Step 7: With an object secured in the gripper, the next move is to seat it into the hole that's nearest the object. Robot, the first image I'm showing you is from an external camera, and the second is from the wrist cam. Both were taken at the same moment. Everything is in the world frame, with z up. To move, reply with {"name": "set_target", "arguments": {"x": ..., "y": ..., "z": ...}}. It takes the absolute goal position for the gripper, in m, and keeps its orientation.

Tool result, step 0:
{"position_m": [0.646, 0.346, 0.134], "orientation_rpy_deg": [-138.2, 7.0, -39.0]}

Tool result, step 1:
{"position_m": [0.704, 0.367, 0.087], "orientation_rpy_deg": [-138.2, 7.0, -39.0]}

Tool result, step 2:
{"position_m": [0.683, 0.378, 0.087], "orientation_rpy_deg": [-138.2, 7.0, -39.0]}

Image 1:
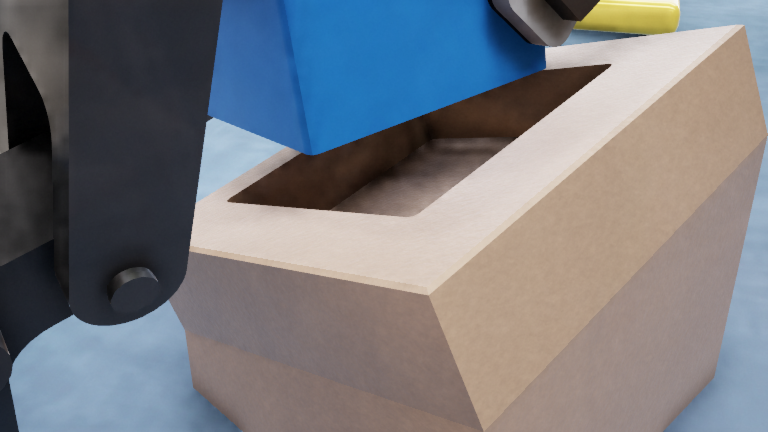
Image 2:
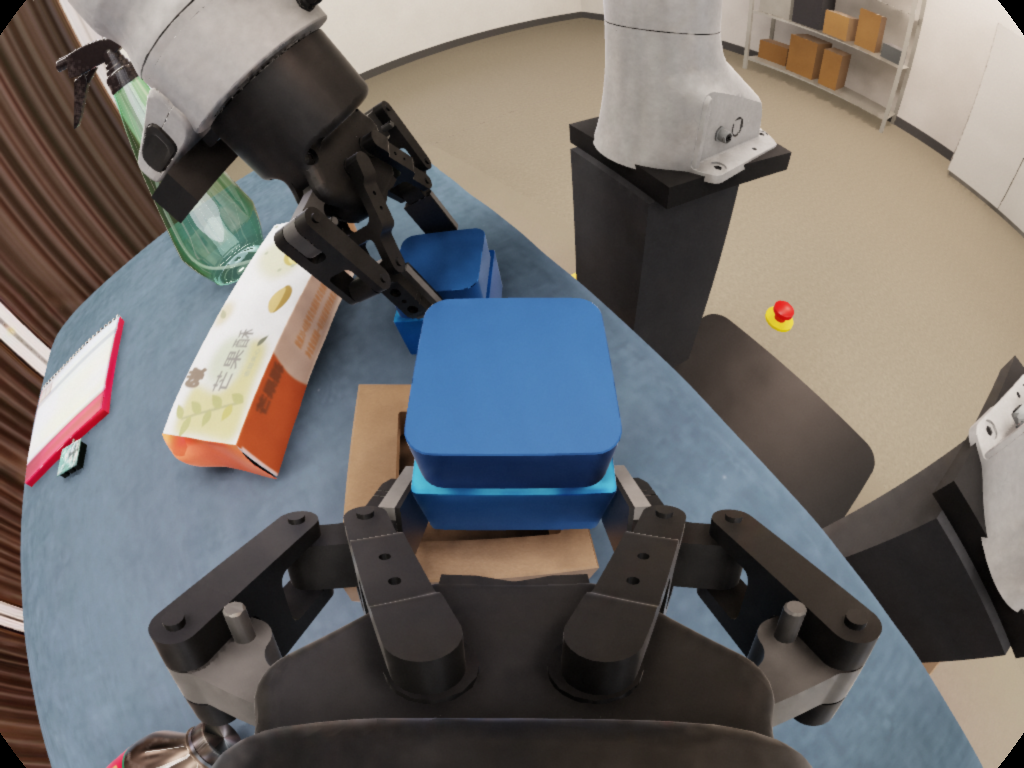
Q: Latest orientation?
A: [-138.2, 7.0, -39.0]

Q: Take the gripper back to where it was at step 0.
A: {"name": "set_target", "arguments": {"x": 0.646, "y": 0.346, "z": 0.134}}
